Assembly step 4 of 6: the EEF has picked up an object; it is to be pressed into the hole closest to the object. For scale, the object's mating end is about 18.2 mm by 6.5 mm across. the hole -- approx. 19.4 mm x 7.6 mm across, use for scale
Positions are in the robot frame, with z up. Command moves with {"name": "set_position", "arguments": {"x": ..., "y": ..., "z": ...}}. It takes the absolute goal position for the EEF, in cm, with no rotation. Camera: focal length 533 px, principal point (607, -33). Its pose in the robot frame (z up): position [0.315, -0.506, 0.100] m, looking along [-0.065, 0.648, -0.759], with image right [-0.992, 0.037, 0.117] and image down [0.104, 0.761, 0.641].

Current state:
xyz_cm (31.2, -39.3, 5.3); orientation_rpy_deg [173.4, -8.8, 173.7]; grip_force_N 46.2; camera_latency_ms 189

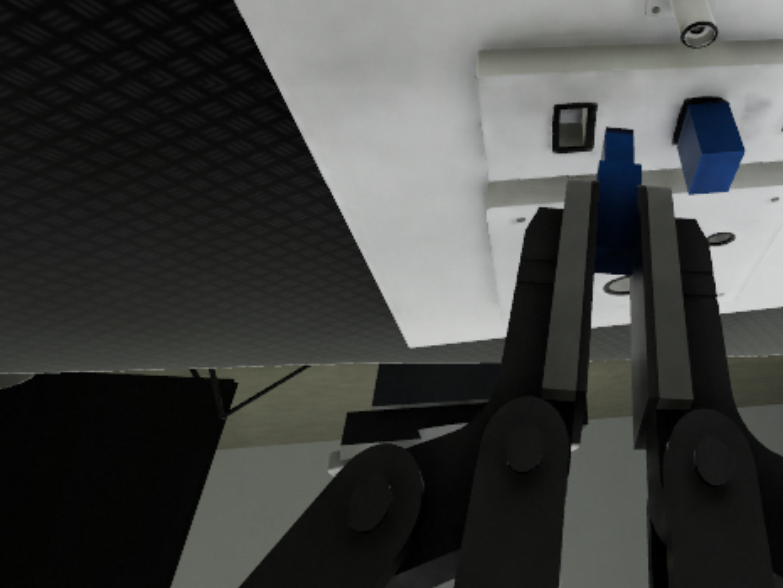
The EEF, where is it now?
(31.2, -39.3, 5.3)
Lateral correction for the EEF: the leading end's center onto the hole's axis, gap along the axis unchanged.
{"name": "set_position", "arguments": {"x": 32.2, "y": -37.9, "z": 5.3}}
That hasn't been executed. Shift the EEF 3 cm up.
{"name": "set_position", "arguments": {"x": 31.2, "y": -39.3, "z": 8.3}}
